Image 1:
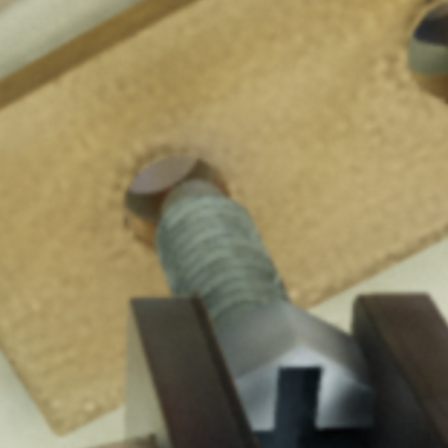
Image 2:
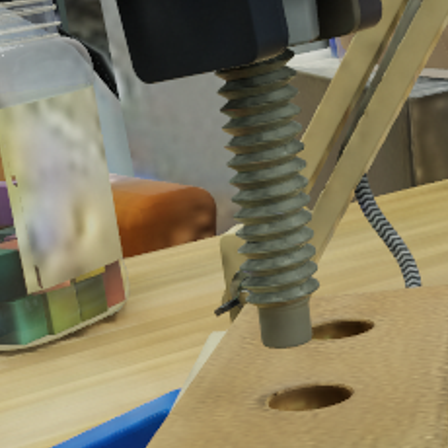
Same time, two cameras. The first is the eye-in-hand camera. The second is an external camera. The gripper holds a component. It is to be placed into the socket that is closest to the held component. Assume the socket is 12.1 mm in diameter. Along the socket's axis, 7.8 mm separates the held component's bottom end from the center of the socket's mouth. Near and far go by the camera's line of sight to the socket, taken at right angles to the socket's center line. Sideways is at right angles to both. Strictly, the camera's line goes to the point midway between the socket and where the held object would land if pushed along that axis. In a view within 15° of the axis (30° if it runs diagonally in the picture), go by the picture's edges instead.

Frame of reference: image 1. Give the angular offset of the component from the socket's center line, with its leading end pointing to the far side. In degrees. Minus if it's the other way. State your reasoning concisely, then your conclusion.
If it were straight, the component would be seen about 26° from end-on
It's seen about 27° from end-on
Its rear end leans 27 - 26 = 1° to the far side, so its leading end points to the near side
=> -1
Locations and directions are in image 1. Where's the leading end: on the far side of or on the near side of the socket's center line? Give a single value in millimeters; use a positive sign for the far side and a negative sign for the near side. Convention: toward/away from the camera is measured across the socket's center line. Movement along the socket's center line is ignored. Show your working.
Image 1: leading end at [192, 208], socket at [177, 205]
Image 2: leading end at [287, 342], socket at [309, 396]
Let g be the gap along the axis, d the offset away from image 1's camera, and s the offset to the right in image 1
s ≈ 1.5 mm
In image 1 it looks 0.9 mm out along the axis: 0.43 g + 0.9 d - 0.01 s = 0.9
In image 2 it looks 8.1 mm out along the axis: 0.96 g - 0.08 d + 0.28 s = 8.1
Solving: g = 7.8 mm, d = -2.7 mm
=> -2.7
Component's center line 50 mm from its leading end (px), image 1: [289, 440]
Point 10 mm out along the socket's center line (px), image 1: [191, 241]
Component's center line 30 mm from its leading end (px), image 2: [262, 131]
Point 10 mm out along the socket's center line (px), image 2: [301, 329]
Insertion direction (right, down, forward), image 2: [0.14, 0.93, 0.35]
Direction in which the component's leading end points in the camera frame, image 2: [0.13, 0.92, 0.36]
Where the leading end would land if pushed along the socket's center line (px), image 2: [294, 394]
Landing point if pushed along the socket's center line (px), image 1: [181, 181]
